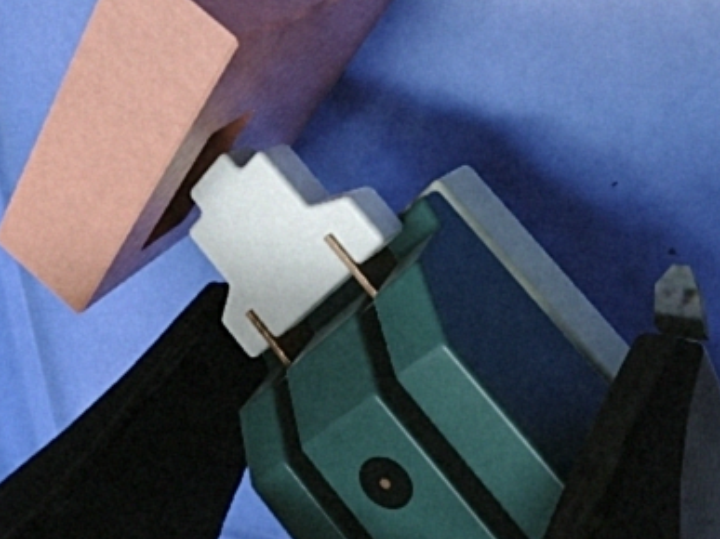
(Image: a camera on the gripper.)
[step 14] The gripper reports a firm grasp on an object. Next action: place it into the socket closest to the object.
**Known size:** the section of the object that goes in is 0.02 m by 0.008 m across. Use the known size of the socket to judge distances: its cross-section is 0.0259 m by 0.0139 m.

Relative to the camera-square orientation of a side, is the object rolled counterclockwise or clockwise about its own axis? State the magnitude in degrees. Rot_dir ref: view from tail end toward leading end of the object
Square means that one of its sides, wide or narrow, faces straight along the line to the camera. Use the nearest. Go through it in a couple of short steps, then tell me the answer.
Across its leading end, its midline runs from (201, 188) to (236, 146)
Square to the camera, that would run from (194, 188) to (243, 147)
So it's rolled about 34° counterclockwise
=> Counterclockwise, 34°

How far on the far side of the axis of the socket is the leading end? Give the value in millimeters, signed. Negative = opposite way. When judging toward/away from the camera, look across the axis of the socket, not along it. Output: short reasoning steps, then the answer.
Leading end at (218, 168), socket at (196, 181)
Gap along the axis ≈ 1.3 mm
Pushed straight in, it lands at (212, 162)
Its miss has a component of 0.0 px farther from the camera
Scale that way ≈ 1.37 px/mm
Offset = 0.0 / 1.37 = 0.0 mm
=> 0.0

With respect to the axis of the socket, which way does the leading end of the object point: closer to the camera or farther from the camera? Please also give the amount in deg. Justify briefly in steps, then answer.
If it were straight, the object would be seen about 78° from end-on
It's seen about 75° from end-on
Its tail end leans 78 - 75 = 3° closer to the camera, so its leading end points farther from the camera
=> Farther, 3°

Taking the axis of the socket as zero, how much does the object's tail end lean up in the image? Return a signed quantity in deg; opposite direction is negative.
-9

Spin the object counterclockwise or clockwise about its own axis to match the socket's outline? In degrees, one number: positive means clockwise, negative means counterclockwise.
-3

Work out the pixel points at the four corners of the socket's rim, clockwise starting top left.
(211, 133), (256, 107), (184, 220), (138, 252)

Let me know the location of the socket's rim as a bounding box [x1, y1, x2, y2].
[138, 107, 256, 252]

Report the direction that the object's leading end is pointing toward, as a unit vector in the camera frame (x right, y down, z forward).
[-0.63, -0.77, 0.14]

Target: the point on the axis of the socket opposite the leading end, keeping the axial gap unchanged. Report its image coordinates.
(202, 187)

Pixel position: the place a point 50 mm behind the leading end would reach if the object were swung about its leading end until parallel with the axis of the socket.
(467, 382)
